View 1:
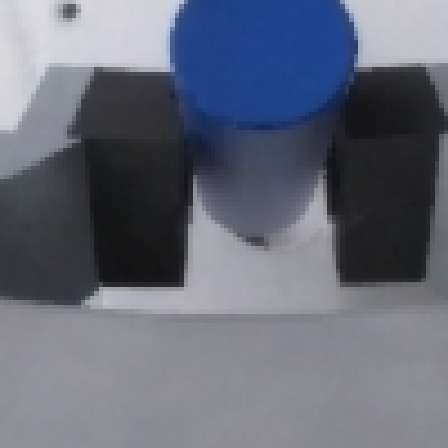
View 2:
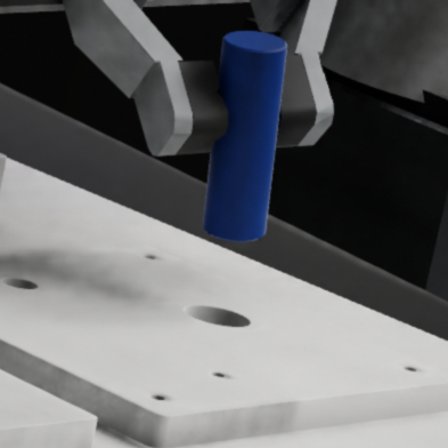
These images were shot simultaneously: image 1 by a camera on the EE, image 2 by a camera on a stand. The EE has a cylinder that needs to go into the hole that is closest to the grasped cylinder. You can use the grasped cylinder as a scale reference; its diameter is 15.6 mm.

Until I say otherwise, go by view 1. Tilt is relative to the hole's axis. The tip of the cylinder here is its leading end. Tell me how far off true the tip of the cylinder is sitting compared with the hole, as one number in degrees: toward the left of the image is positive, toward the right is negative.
9°

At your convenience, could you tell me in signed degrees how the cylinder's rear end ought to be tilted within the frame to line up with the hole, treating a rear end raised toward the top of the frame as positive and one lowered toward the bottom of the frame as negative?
-5°

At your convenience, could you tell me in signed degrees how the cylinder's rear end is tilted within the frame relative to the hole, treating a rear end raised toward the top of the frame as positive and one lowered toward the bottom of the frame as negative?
+5°
